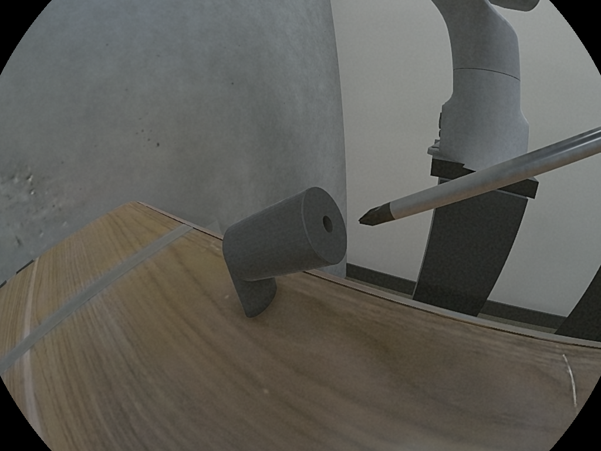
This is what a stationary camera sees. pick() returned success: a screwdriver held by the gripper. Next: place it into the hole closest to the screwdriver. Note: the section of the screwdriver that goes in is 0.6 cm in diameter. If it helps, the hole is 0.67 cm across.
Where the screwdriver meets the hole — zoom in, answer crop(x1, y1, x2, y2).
crop(300, 160, 440, 300)
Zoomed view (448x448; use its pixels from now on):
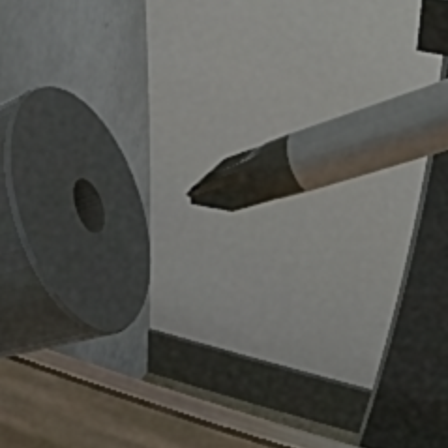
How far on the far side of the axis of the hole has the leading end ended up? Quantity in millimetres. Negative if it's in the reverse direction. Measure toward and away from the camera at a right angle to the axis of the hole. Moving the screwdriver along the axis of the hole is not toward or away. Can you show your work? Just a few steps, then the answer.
Leading end at [191, 196], hole at [89, 205]
Gap along the axis ≈ 11.9 mm
Pushed straight in, it lands at [99, 225]
Its miss has a component of 3.2 px away from the camera
Scale that way ≈ 4.0 px/mm
Offset = 3.2 / 4.0 = 0.8 mm
Final answer: 0.8
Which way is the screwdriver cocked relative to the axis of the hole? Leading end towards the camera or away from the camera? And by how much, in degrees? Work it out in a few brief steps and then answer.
If it were straight, the screwdriver would be seen about 70° from end-on
It's seen about 57° from end-on
Its rear end leans 70 - 57 = 13° towards the camera, so its leading end points away from the camera
Final answer: away, 13°
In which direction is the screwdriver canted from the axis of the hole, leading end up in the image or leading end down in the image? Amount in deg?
0°
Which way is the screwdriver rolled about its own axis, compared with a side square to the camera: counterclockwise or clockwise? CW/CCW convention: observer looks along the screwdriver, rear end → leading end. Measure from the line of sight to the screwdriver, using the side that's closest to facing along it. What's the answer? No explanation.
counterclockwise
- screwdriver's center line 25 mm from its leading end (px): [402, 129]
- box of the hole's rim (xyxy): [73, 178, 104, 233]
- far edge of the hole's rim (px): [101, 202]
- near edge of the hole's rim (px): [76, 209]
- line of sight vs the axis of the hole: 62°
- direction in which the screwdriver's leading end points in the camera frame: [-0.63, 0.23, 0.74]
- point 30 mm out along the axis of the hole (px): [338, 121]
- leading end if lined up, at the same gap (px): [181, 175]
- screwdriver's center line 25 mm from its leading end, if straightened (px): [410, 124]
